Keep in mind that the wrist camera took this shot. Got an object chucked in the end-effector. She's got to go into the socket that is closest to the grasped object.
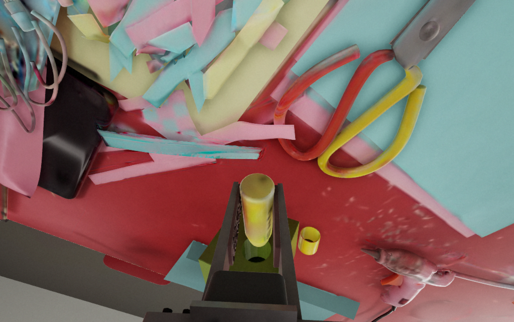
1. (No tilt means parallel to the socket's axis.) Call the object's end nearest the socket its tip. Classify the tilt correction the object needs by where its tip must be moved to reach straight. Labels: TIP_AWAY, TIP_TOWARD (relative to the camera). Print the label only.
TIP_TOWARD

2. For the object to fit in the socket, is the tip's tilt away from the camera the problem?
Yes

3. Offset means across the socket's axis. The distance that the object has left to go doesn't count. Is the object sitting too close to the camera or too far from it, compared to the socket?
Too far
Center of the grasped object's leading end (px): (258, 237)
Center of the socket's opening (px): (256, 248)
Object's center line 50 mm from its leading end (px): (257, 210)
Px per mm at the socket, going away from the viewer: 0.9
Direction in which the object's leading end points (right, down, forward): [0.02, 0.67, 0.74]
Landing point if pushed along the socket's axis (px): (258, 244)
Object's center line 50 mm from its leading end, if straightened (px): (257, 200)
